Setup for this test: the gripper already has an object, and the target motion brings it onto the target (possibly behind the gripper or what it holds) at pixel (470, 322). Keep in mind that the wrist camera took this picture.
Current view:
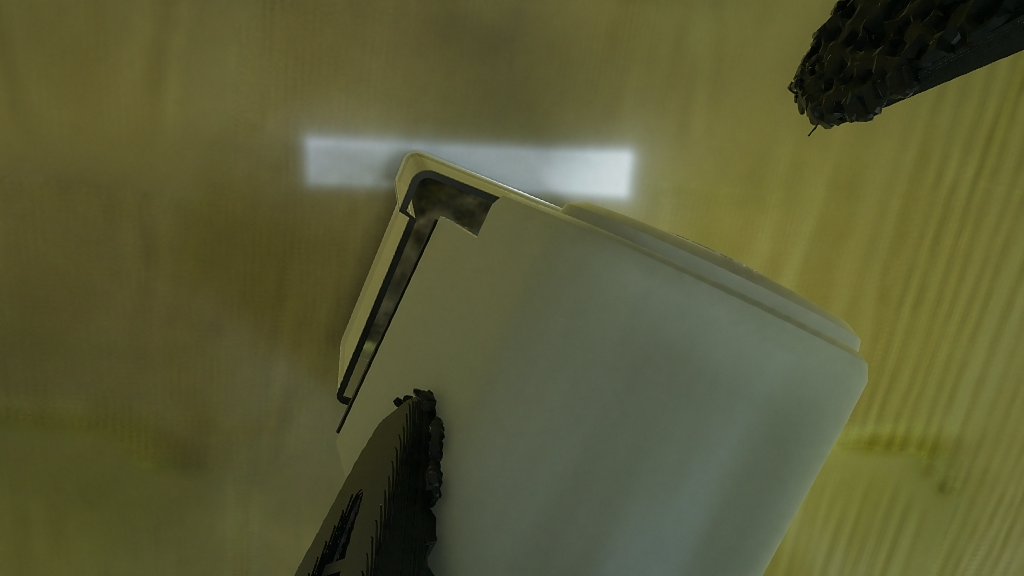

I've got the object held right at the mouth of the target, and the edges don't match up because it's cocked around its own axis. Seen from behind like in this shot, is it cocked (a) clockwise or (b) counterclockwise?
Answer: a

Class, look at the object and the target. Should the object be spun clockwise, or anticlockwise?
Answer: anticlockwise

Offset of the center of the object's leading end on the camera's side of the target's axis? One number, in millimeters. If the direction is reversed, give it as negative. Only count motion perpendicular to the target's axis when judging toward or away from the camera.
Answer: -5.1

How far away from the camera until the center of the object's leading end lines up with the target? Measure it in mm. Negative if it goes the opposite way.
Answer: -5.1

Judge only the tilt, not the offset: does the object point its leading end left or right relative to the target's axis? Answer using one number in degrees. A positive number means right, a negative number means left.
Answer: -10

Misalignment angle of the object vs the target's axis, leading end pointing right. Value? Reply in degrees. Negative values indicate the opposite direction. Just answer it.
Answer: -10

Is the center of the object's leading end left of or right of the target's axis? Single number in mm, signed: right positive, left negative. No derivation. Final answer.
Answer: 1.4

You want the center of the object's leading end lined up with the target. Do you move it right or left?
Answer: Left

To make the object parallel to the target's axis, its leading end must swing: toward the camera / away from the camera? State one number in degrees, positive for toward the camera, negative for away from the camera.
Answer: 6

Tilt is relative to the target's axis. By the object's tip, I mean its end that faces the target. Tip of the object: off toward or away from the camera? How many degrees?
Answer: Away, 6°
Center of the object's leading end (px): (490, 367)
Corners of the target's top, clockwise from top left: (417, 164), (619, 244), (514, 454), (321, 399)
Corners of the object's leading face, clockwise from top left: (436, 213), (634, 304), (537, 501), (333, 436)
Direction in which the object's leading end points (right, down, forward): [-0.31, -0.23, 0.92]
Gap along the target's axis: 13.2 mm
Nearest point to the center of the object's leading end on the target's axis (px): (477, 348)
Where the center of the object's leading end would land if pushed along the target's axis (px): (482, 340)
